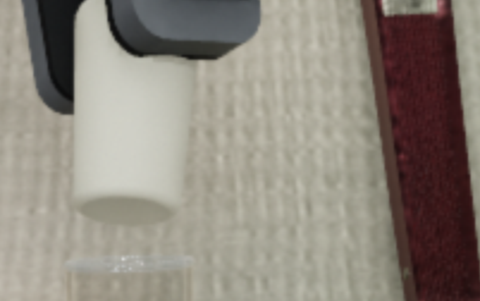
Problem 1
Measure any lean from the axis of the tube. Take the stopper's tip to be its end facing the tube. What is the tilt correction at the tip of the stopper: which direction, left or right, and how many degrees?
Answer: Right, 5°

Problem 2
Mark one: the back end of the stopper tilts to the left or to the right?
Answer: right

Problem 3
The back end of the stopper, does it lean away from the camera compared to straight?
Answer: Yes

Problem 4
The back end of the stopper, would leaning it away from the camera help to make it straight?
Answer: No

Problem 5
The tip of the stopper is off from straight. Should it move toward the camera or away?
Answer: away
